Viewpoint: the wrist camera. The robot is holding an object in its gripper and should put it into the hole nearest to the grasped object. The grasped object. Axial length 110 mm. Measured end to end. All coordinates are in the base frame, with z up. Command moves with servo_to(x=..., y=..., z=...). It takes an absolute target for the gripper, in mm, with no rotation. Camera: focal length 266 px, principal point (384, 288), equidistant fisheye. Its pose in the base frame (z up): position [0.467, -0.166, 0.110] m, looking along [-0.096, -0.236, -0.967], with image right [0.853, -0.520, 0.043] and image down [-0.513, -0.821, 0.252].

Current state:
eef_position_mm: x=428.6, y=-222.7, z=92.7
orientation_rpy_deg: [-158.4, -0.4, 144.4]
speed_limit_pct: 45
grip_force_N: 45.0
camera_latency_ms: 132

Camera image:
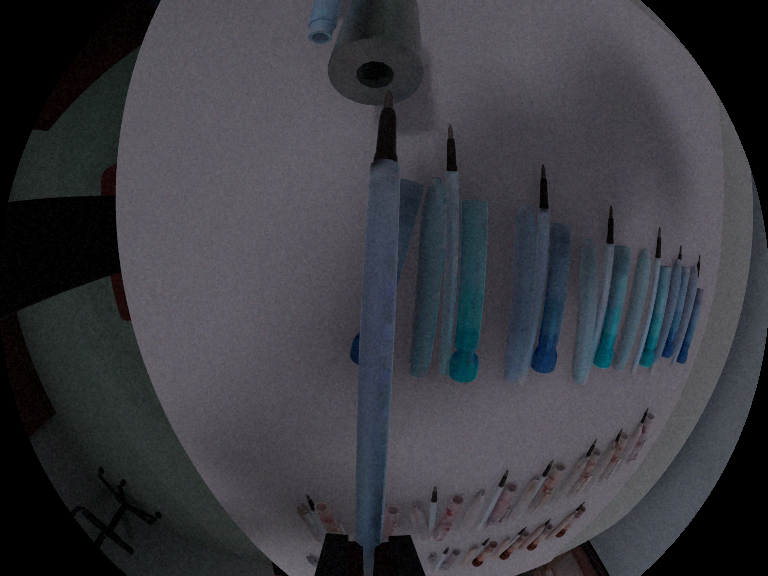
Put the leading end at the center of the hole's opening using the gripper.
servo_to(x=429.7, y=-214.9, z=87.8)

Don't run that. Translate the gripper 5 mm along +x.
servo_to(x=433.6, y=-222.7, z=92.7)
